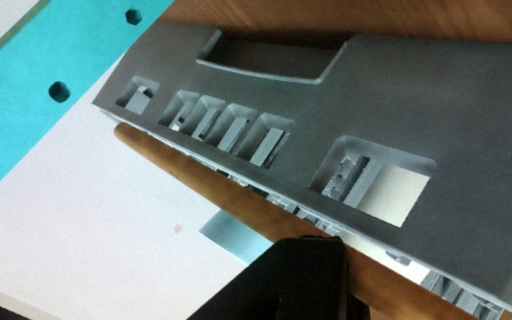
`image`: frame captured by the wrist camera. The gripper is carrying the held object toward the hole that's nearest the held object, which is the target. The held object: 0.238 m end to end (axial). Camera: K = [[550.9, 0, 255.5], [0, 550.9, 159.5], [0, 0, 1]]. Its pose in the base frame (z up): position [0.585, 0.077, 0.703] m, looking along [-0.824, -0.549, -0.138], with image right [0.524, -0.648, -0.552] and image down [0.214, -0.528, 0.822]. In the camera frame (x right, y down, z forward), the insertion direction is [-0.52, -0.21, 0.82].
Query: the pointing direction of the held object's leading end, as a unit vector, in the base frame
[-1.00, 0.00, -0.02]
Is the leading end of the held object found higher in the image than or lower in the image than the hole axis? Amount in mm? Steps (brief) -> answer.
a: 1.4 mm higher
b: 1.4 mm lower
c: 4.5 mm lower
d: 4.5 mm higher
Leading end at (122, 131), hole at (59, 92)
Gap along the axis ≈ 89.2 mm
Pushed straight in, it lands at (64, 100)
Its miss has a component of 9.1 px down in the image
Scale that way ≈ 2.01 px/mm
Offset = 9.1 / 2.01 = 4.5 mm
So: c
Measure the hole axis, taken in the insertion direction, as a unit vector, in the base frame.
[-1.00, 0.00, 0.00]
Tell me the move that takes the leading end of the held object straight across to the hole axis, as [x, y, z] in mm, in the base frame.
[0.0, 4.5, -2.1]
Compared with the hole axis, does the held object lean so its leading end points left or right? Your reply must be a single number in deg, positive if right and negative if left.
1
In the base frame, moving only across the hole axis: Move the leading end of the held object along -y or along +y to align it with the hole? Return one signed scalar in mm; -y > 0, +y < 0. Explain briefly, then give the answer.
Move right ≈ -2.1 mm, along [0.00, -0.76, -0.65]
Move down in the image ≈ -4.5 mm, along [0.00, -0.65, 0.76]
y: -2.1 × -0.76 + -4.5 × -0.65 = 4.5 mm
So: -4.5
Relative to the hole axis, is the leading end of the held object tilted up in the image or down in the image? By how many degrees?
up, 1°
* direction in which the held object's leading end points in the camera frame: [-0.51, -0.23, 0.83]
